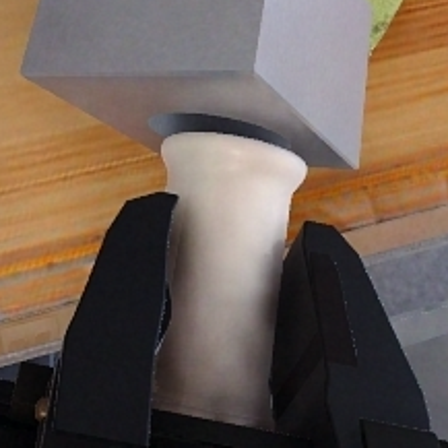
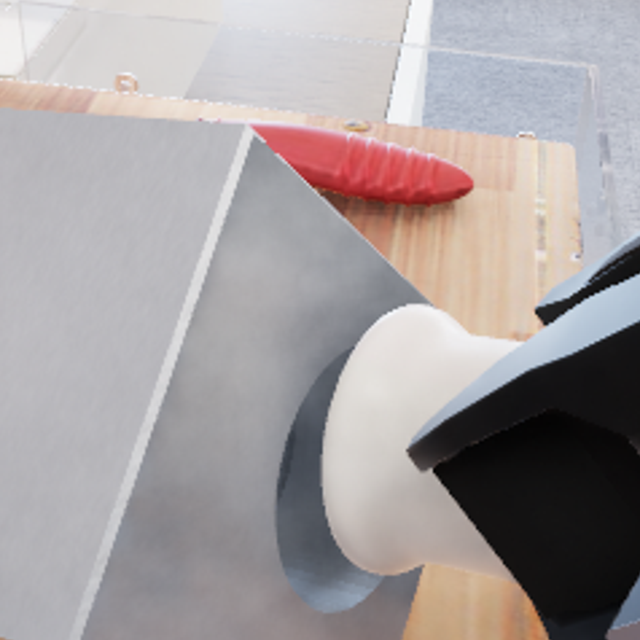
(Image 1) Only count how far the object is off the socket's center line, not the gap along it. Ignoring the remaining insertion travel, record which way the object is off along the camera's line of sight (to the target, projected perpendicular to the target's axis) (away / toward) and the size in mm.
Toward, 3.7 mm

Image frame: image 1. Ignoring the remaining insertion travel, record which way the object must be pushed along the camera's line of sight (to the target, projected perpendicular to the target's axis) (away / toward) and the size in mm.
Away, 3.7 mm

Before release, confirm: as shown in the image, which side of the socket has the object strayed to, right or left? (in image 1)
Right

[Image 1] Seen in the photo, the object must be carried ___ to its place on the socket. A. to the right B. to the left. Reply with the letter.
B

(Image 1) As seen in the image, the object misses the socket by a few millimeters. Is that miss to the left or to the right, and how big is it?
To the right, 3.8 mm
